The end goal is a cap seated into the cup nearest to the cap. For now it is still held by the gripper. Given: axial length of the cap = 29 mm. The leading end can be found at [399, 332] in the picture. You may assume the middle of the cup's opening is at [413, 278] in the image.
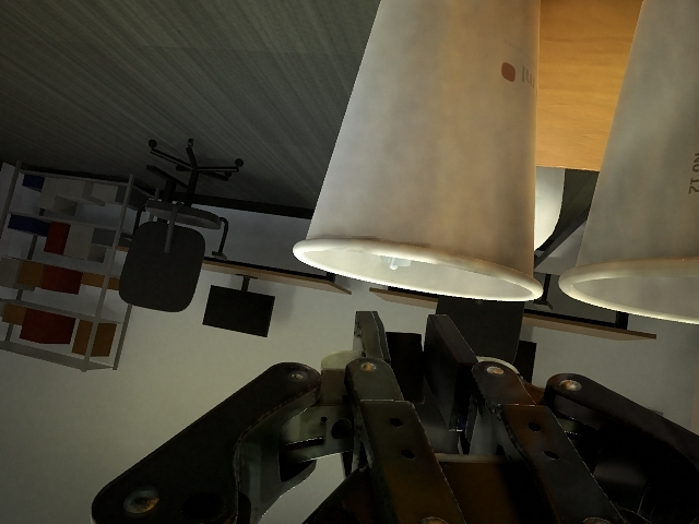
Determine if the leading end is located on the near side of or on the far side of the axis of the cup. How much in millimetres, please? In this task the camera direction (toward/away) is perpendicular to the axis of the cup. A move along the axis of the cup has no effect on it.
Hard to tell from this view: somewhere between 11 mm to the near side and 3 mm to the far side. A closer look or another angle would help.

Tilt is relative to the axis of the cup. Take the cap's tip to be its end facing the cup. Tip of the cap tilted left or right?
Left

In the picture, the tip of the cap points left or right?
left
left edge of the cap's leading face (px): [376, 331]
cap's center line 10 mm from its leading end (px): [398, 361]
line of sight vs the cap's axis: 88.5 degrees
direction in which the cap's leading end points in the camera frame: [0.05, -0.99, 0.16]
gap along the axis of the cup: 20 mm
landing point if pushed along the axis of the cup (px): [408, 276]
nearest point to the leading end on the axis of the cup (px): [403, 333]
